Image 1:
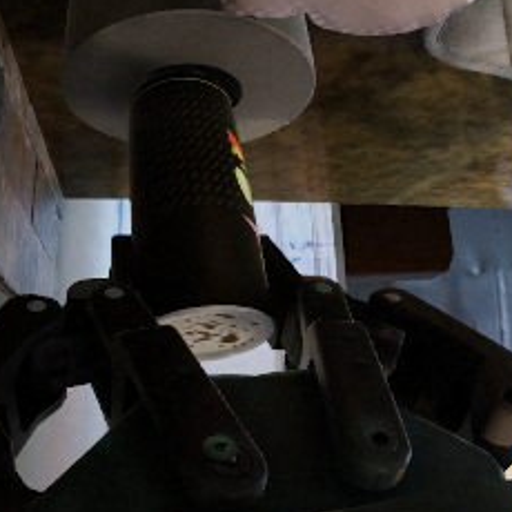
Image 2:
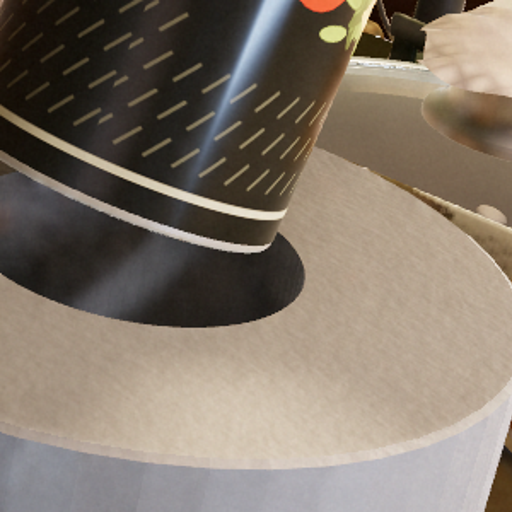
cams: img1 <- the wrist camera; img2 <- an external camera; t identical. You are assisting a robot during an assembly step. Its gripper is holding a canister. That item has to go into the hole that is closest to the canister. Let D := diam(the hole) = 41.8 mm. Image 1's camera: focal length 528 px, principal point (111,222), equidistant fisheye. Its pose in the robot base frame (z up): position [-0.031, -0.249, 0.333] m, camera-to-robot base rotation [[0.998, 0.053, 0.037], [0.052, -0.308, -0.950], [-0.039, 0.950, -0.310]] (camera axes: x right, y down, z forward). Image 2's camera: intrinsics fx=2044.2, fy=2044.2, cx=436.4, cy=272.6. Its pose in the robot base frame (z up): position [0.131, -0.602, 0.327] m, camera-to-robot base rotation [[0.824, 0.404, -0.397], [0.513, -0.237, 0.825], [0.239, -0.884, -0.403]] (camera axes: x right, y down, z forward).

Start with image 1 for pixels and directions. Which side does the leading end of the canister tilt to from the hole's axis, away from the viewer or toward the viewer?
Away
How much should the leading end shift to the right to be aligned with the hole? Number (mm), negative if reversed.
3.7
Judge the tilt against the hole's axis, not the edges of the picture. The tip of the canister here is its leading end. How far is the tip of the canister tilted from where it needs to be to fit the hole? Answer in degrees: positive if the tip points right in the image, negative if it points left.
-5°
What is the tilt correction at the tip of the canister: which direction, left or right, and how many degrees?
Right, 5°
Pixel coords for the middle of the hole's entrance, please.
(188,94)
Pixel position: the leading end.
(179,109)
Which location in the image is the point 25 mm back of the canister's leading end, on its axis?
(186,159)
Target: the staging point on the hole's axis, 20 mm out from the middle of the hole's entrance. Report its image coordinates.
(189,140)
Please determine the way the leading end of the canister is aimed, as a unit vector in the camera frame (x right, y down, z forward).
[-0.02, -0.82, 0.57]
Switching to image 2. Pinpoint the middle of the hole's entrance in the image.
(135,241)
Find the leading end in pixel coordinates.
(116,182)
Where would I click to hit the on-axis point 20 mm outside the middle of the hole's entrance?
(166,87)
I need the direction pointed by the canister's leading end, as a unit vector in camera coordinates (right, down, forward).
[-0.41, 0.90, 0.17]
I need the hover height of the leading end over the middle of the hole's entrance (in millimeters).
6.6
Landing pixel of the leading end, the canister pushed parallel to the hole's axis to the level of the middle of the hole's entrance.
(106,231)
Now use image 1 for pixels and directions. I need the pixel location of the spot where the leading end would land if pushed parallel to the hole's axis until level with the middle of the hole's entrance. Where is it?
(178,95)
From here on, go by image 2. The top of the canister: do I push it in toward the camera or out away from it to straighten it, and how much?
In toward the camera, 12 degrees
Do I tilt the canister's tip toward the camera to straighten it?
No.
